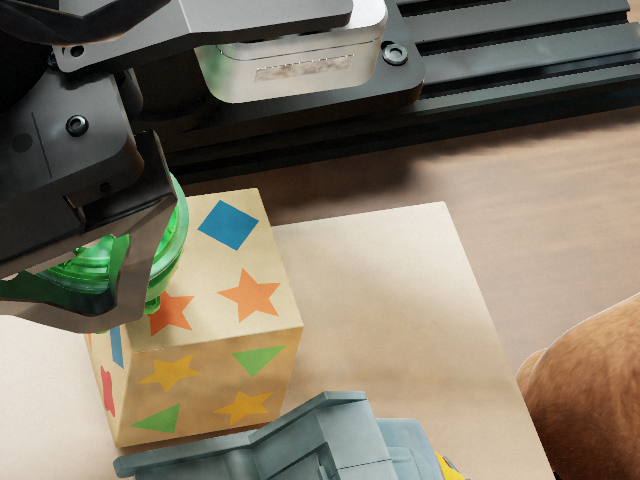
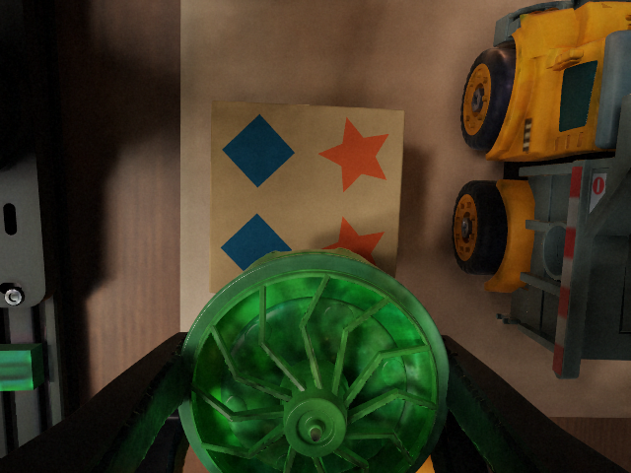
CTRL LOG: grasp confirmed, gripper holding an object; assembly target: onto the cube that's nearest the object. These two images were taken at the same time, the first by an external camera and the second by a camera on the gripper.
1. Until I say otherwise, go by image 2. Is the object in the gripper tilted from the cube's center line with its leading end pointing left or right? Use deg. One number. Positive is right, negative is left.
1

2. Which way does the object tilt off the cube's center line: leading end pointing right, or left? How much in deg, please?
1° right

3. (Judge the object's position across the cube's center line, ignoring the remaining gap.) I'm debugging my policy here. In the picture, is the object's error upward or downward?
Downward

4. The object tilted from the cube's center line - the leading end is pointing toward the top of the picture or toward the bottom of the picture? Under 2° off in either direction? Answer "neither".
neither

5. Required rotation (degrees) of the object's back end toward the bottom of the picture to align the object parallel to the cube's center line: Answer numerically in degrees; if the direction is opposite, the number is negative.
-1

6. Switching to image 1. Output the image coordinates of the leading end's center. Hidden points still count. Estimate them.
[86, 260]

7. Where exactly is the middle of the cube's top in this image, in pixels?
[197, 266]

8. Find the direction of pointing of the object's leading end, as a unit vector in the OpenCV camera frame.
[-0.14, 0.61, 0.78]

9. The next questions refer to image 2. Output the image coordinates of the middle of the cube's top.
[305, 202]

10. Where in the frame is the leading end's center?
[312, 349]

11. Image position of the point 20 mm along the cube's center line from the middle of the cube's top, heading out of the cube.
[307, 205]

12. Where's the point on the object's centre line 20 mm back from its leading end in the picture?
[314, 387]

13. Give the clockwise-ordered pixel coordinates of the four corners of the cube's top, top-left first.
[209, 98], [407, 108], [396, 300], [206, 294]

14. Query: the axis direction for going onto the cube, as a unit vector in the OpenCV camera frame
[-0.04, -0.11, 0.99]

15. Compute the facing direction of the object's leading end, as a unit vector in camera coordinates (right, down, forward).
[-0.02, -0.12, 0.99]

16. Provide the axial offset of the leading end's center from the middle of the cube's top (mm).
14

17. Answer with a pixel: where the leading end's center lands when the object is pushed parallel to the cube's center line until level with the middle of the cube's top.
[311, 329]

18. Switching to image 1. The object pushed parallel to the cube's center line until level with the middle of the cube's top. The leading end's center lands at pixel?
[82, 291]

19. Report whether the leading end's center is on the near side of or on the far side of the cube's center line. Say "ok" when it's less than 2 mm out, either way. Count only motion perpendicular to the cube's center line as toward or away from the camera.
Near side

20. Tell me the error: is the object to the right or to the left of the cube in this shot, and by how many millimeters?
To the left, 30 millimeters
